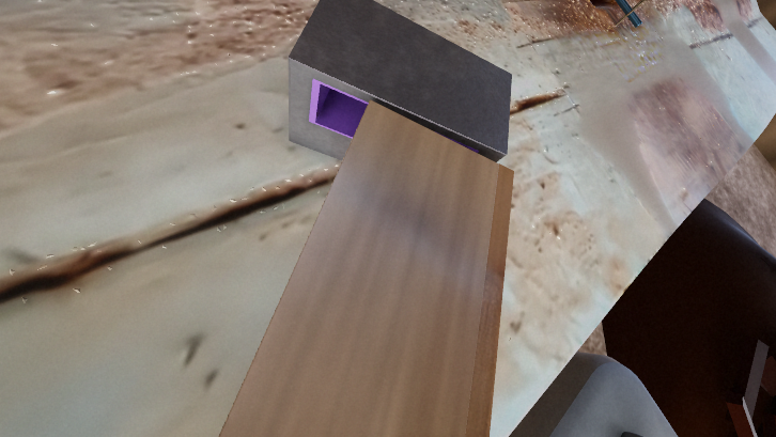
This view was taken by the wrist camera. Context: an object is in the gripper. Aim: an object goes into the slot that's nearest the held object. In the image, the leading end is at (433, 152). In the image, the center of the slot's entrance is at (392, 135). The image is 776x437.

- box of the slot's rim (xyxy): [315, 83, 472, 174]
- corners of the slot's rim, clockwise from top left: (320, 83), (472, 149), (445, 174), (315, 122)
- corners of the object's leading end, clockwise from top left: (370, 98), (514, 171), (480, 193), (356, 135)
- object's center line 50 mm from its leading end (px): (410, 238)
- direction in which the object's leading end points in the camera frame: [0.25, -0.85, 0.46]
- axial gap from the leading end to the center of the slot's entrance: 5 mm
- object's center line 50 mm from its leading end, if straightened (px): (416, 241)
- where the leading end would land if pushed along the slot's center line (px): (434, 145)

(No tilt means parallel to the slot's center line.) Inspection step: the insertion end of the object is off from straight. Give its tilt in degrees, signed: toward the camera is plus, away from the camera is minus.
-2.5°

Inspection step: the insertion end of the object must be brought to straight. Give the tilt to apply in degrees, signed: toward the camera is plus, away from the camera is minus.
2.5°

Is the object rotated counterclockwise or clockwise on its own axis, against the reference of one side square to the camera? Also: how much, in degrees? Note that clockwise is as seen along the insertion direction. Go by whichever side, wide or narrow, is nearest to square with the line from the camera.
clockwise, 17.4 degrees

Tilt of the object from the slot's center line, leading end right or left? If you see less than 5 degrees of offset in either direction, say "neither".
neither

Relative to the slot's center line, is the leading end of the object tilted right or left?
right

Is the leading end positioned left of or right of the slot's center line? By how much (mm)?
right, 23 mm

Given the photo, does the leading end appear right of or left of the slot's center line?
right

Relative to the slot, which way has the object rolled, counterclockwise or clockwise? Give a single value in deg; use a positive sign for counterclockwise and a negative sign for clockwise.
0.0
